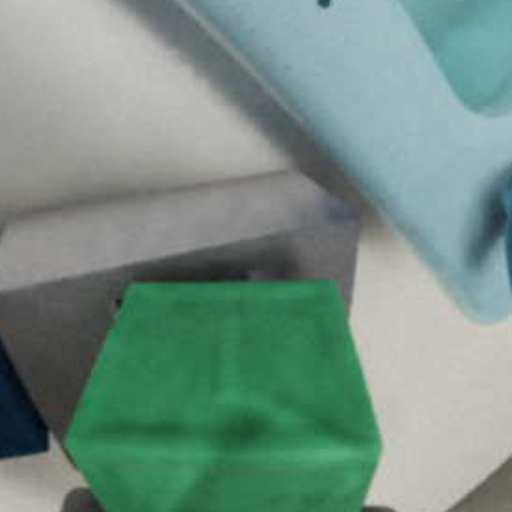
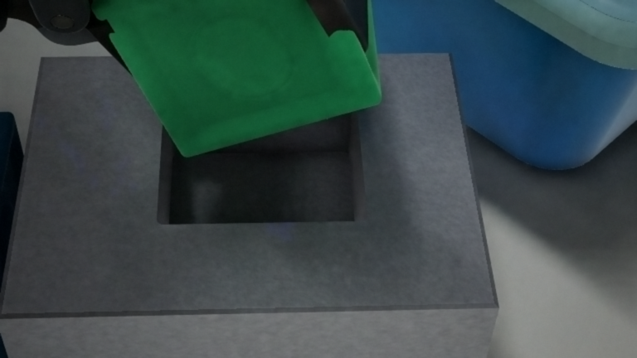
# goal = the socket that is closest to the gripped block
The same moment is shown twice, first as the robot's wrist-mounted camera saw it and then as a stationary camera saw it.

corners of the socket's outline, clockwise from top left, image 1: (107, 301), (279, 263), (279, 378), (143, 415)

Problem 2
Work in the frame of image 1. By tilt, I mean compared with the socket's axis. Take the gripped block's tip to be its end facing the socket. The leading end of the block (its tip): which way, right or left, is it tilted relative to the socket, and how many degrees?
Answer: Right, 20°

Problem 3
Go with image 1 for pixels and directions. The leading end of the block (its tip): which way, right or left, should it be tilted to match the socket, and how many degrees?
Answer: Left, 20°

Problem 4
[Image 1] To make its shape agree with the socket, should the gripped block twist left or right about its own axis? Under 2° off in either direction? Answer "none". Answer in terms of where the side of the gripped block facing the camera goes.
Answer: none
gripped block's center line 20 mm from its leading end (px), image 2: (253, 10)
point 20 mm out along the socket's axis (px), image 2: (260, 94)

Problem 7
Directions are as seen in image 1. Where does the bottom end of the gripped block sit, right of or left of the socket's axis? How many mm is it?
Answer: right, 8.0 mm

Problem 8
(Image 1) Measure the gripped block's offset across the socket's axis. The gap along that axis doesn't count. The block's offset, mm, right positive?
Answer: 8.0 mm
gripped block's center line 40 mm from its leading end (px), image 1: (230, 473)
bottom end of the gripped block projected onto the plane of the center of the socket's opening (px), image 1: (217, 317)
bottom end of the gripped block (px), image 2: (280, 65)

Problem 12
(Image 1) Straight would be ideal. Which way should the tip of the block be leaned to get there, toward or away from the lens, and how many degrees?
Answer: Toward the lens, 7°
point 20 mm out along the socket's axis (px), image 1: (222, 388)
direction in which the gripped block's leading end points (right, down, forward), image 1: [0.00, -0.45, 0.89]
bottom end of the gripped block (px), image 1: (236, 356)

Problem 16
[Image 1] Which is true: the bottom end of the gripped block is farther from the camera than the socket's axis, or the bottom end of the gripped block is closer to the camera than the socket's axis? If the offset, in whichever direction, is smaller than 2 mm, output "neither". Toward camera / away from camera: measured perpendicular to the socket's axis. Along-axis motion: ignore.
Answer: closer

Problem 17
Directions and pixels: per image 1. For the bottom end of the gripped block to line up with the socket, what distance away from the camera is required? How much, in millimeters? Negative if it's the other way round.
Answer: 10.3
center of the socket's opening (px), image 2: (261, 146)
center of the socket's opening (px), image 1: (205, 347)
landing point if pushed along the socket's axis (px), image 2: (280, 115)
